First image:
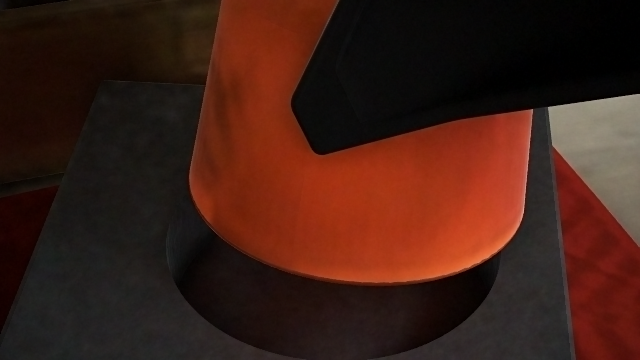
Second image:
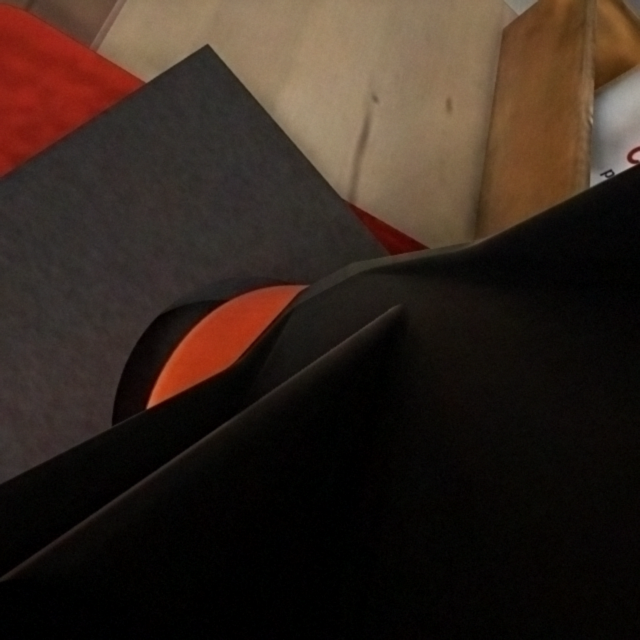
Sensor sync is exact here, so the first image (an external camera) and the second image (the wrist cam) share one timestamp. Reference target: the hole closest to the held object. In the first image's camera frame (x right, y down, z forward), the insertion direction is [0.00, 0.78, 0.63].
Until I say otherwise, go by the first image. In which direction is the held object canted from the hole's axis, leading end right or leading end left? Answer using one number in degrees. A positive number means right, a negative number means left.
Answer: -3
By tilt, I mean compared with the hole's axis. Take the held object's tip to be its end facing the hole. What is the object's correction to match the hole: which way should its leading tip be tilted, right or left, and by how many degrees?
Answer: Right, 3 degrees
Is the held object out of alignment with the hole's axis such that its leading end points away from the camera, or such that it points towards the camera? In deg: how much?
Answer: 6 degrees towards
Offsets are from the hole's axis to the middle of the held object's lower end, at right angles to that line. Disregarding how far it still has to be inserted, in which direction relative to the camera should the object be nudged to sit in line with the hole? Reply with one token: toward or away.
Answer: toward
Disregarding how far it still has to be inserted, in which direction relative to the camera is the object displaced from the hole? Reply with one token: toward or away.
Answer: away
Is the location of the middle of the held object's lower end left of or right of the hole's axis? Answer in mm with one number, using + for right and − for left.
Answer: +5
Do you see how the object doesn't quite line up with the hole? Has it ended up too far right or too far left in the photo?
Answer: It's ended up too far right.
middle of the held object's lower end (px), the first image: [356, 183]
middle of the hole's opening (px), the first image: [333, 236]
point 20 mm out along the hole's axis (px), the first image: [334, 166]
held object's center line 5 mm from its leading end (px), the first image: [358, 164]
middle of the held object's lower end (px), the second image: [304, 451]
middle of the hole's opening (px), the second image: [274, 426]
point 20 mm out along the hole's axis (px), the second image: [321, 416]
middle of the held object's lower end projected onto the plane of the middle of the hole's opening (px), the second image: [278, 455]
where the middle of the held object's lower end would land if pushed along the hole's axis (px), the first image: [355, 224]
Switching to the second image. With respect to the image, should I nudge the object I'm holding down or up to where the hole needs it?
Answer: up
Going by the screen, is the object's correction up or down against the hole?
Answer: The correction is up on the screen.
